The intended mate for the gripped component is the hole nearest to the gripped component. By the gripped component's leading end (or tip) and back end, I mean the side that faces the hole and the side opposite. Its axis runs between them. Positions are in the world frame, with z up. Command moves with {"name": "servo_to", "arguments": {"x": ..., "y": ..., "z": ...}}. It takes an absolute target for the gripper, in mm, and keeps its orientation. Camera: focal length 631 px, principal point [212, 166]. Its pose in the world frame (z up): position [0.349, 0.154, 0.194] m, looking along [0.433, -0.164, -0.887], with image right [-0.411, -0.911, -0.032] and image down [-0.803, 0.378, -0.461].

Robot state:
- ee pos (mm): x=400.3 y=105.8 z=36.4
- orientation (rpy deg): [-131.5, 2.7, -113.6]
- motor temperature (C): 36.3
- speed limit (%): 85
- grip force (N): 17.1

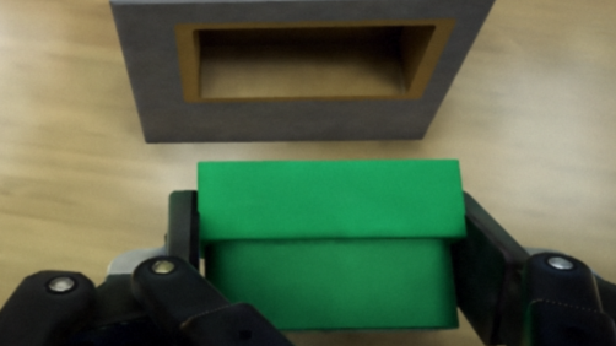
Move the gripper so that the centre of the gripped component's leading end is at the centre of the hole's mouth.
{"name": "servo_to", "arguments": {"x": 433.5, "y": 90.9, "z": 36.4}}
